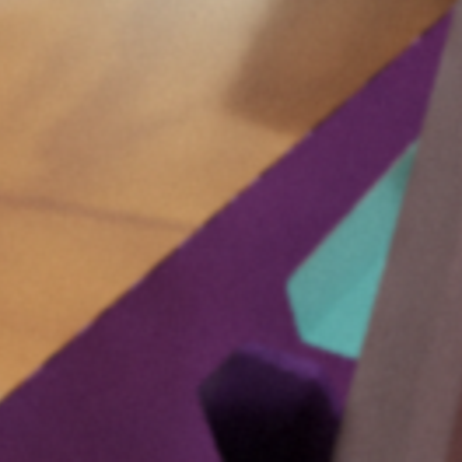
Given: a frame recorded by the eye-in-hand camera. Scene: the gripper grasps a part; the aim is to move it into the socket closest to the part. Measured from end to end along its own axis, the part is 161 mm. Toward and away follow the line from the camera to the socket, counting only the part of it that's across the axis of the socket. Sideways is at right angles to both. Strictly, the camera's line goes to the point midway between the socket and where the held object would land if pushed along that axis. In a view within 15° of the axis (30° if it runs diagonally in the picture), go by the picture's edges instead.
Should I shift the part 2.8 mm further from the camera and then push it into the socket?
Not yet. Swing the part's back end 7 degrees to the left and 13 degrees further from the camera, pivoting on its leading end. Then make that move, and push it straight in.
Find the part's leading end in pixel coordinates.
[339, 302]
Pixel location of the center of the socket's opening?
[274, 413]
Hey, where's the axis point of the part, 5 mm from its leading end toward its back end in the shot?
[360, 281]
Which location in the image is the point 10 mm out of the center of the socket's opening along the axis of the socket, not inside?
[312, 348]
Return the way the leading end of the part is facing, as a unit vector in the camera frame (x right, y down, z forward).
[-0.36, 0.53, 0.77]
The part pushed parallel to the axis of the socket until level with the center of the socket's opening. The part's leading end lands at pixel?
[261, 439]
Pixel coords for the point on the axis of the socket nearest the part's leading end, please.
[352, 276]
